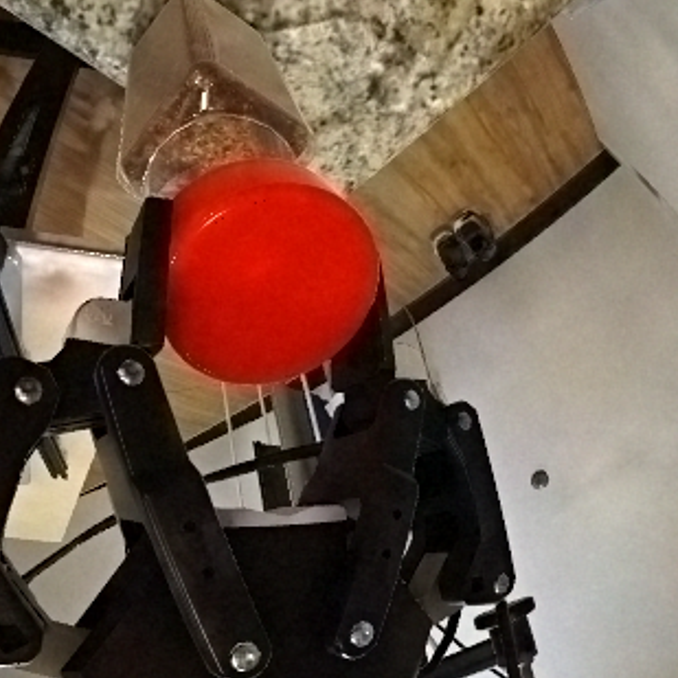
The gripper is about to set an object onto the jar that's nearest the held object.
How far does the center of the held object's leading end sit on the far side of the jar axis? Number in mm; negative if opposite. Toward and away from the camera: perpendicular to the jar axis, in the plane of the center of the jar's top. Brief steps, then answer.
Leading end at (253, 258), jar at (229, 225)
Gap along the axis ≈ 18.6 mm
Pushed straight on, it lands at (243, 213)
Its miss has a component of 8.8 px towards the camera
Scale that way ≈ 2.45 px/mm
Offset = 8.8 / 2.45 = 3.6 mm
Answer: -3.6
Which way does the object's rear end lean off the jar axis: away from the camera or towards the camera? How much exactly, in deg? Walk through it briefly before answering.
If it were straight, the object would be seen about 47° from end-on
It's seen about 30° from end-on
Its rear end leans 47 - 30 = 17° towards the camera, so its leading end points away from the camera
Answer: 17° towards
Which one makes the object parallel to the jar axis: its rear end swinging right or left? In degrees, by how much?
9° left
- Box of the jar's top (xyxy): [147, 157, 310, 280]
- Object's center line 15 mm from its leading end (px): (269, 284)
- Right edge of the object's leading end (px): (348, 230)
